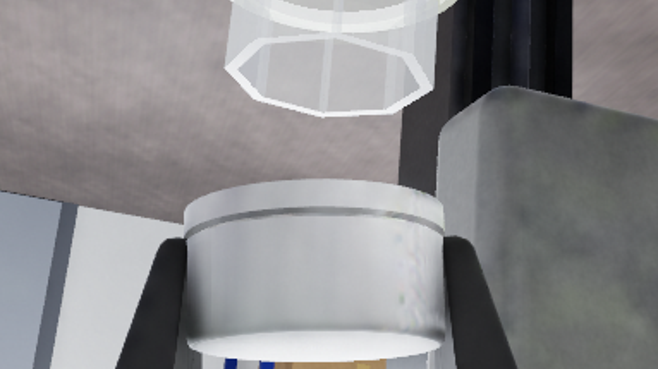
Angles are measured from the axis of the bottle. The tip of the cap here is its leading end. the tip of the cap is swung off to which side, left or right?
left
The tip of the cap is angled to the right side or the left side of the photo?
It is angled to the left side.
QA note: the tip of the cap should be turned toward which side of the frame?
Right
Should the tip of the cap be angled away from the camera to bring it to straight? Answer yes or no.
yes
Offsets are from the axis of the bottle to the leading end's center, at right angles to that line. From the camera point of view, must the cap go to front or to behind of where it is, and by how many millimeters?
To front, 7.6 mm
